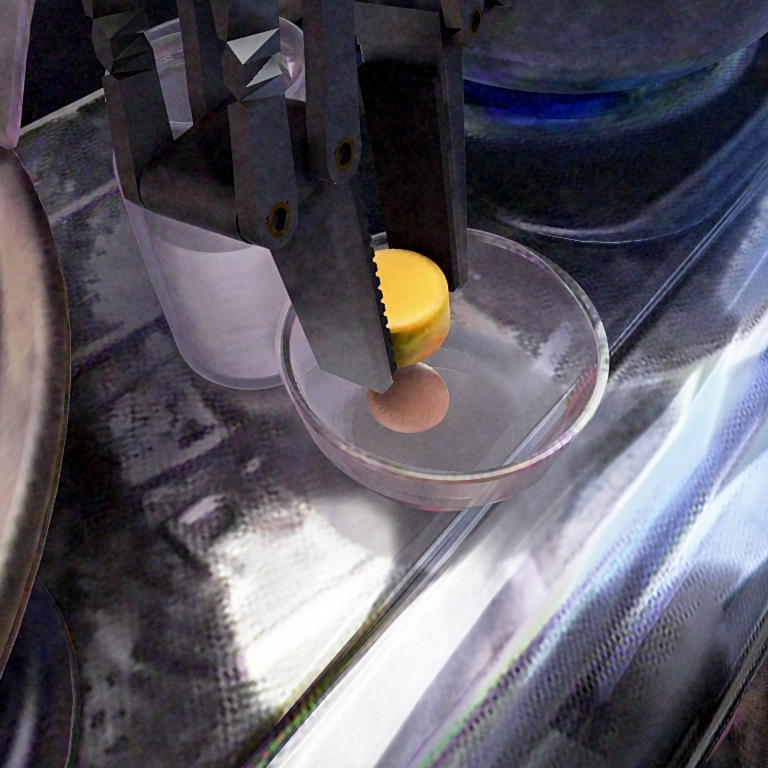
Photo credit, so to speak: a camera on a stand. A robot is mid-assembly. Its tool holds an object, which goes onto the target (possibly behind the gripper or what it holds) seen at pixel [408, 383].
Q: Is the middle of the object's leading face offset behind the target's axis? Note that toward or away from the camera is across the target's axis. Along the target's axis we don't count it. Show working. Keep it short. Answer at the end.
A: Bottom at (393, 324), target at (408, 383)
Gap along the axis ≈ 22.7 mm
Pushed straight on, it lands at (393, 374)
Its miss has a component of 9.3 px away from the viewer
Scale that way ≈ 2.68 px/mm
Offset = 9.3 / 2.68 = 3.5 mm
=> yes
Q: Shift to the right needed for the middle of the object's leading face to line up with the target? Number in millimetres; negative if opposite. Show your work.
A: Bottom at (393, 324), target at (408, 383)
Gap along the axis ≈ 22.7 mm
Pushed straight on, it lands at (393, 374)
Its miss has a component of 15.3 px to the left
Scale that way ≈ 3.34 px/mm
Offset = 15.3 / 3.34 = 4.6 mm
=> 4.6
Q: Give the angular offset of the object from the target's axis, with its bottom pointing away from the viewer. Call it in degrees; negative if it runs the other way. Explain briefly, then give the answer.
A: Bottom at (393, 324)
10 mm back along its center line: (390, 299)
If it were straight, that would be at (393, 300)
The difference has a component of 1.1 px away from the viewer
At about 2.78 px/mm, that's 1.1 / 2.78 = 0.4 mm
Its back end leans asin(0.4 / 10) = 2° that way, so its bottom points toward the viewer
=> -2
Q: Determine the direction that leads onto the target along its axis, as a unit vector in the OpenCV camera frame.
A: [0.00, 0.59, 0.81]
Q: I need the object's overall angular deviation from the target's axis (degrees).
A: 5 degrees
